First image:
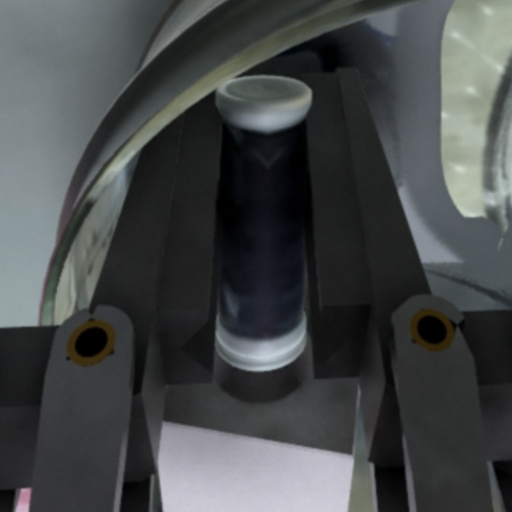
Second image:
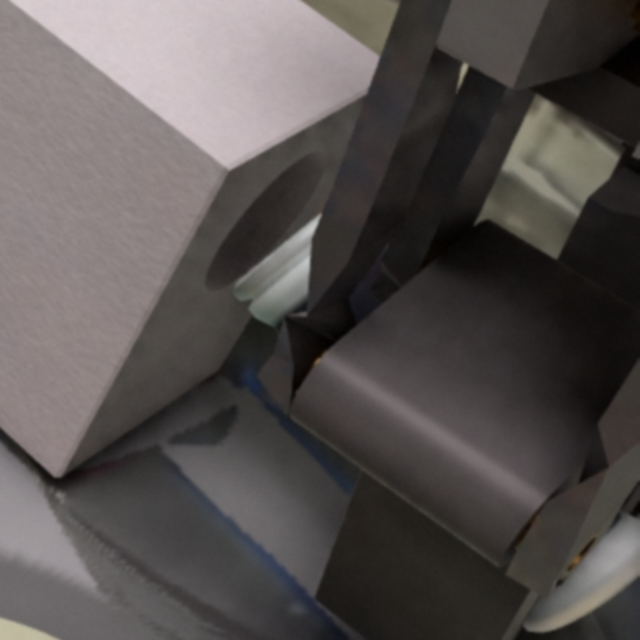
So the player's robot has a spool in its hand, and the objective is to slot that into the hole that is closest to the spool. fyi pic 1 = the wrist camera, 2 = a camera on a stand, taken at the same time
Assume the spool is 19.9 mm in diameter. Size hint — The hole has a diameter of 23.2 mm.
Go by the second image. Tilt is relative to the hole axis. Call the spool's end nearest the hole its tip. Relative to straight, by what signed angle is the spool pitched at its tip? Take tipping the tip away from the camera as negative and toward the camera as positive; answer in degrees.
+11.7°
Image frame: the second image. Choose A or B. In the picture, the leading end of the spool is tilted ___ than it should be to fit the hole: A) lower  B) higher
B
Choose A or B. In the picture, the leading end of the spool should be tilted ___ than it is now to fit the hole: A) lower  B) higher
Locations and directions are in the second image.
A
